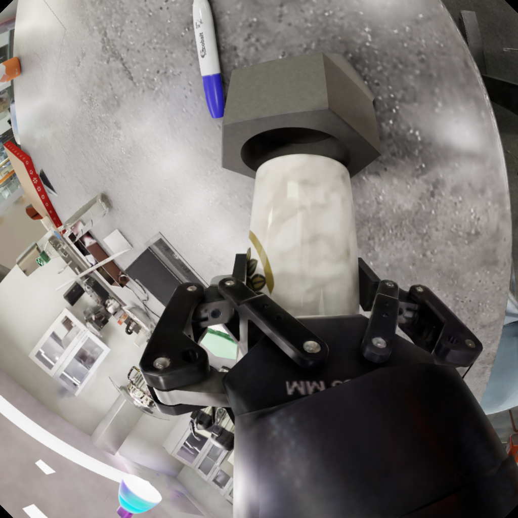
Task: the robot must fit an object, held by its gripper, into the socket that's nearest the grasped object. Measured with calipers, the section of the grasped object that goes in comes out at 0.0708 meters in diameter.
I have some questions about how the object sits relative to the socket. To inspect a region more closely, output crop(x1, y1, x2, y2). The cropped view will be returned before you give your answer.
crop(120, 110, 430, 420)
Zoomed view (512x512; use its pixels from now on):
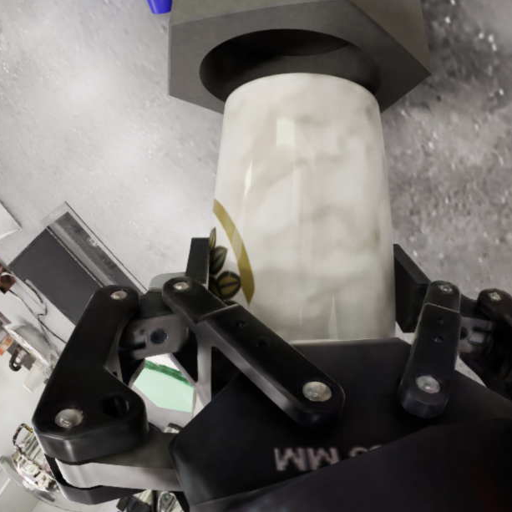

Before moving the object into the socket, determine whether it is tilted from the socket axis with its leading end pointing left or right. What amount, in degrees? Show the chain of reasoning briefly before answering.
Leading end at (301, 103)
50 mm back along its center line: (301, 218)
If it were straight, that would be at (298, 217)
The difference has a component of 3.4 px right
At about 2.47 px/mm, that's 3.4 / 2.47 = 1.4 mm
Its back end leans asin(1.4 / 50) = 2° that way, so its leading end points left
Answer: left, 2°

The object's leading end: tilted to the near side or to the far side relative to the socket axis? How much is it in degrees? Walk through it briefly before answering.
If it were straight, the object would be seen about 64° from end-on
It's seen about 68° from end-on
Its back end leans 68 - 64 = 4° to the far side, so its leading end points to the near side
Answer: near side, 4°

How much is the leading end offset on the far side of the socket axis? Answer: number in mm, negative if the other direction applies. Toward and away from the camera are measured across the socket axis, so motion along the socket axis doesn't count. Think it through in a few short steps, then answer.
Leading end at (301, 103), socket at (290, 81)
Gap along the axis ≈ 6.9 mm
Pushed straight in, it lands at (301, 89)
Its miss has a component of 7.9 px to the far side
Scale that way ≈ 1.08 px/mm
Offset = 7.9 / 1.08 = 7.3 mm
Answer: 7.3

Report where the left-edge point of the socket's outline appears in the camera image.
(201, 81)

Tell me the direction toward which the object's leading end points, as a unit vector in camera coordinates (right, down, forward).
[0.03, -1.00, 0.03]

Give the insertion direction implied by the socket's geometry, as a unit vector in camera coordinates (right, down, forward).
[0.07, -0.99, 0.09]

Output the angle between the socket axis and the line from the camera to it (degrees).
61°

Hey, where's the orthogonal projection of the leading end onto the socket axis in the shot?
(289, 95)
